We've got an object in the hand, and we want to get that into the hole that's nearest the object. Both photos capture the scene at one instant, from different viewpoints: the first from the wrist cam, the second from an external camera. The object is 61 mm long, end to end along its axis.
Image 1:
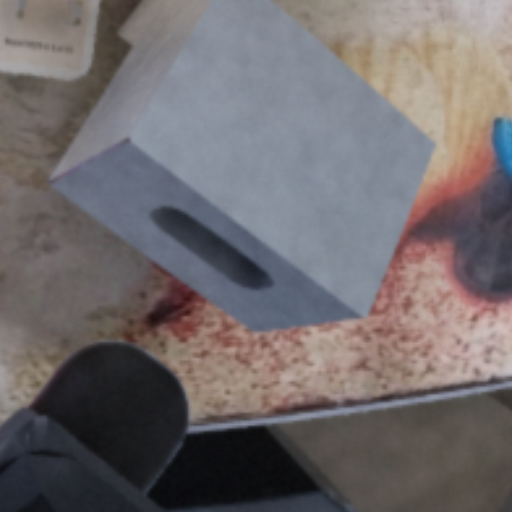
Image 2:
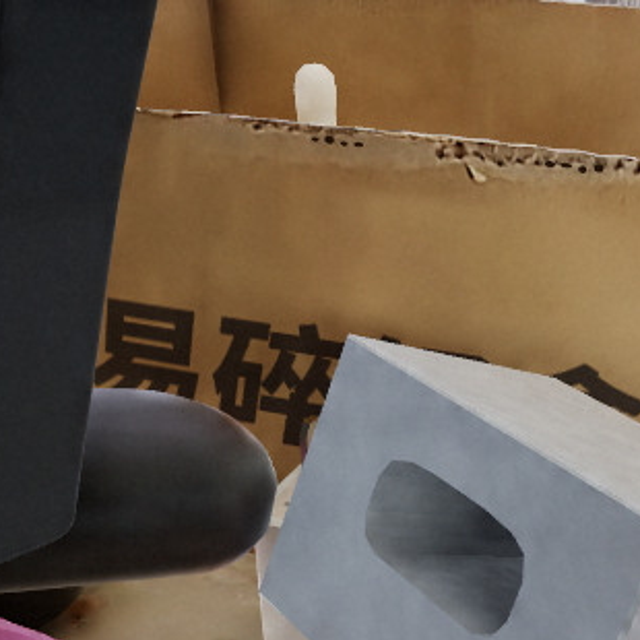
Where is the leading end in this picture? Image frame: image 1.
x=155, y=359

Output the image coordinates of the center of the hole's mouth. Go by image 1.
x=212, y=249

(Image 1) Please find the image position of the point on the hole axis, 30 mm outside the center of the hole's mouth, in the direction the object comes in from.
x=149, y=369

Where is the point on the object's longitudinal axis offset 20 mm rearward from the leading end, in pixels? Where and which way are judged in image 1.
x=95, y=440

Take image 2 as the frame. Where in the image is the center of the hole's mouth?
x=439, y=541

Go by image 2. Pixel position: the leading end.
x=254, y=472

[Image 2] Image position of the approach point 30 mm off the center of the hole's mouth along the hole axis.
x=244, y=534

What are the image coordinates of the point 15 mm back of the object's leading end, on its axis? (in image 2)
x=120, y=476

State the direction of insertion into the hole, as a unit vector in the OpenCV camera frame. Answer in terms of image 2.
[0.67, 0.11, 0.73]

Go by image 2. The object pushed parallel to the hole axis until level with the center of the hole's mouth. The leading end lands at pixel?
x=444, y=489

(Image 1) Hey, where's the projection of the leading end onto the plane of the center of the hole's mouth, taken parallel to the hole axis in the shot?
x=219, y=238

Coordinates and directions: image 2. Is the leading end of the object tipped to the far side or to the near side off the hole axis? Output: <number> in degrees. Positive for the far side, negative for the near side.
-8

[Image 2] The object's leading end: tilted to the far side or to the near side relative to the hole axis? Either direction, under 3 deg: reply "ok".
near side

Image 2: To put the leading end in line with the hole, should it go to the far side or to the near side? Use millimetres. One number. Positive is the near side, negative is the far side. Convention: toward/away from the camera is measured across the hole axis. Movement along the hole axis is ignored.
-0.3

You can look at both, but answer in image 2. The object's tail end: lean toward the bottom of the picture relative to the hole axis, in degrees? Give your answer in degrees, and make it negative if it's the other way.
+6

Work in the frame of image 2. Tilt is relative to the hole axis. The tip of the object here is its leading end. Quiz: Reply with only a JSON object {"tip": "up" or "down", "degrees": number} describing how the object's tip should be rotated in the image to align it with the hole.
{"tip": "down", "degrees": 6}

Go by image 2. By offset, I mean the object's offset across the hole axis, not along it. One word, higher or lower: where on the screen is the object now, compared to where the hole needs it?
higher

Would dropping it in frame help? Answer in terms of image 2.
Yes

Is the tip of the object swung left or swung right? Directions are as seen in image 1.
It's swung right.

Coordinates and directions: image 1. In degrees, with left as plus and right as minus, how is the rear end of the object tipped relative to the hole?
+8°
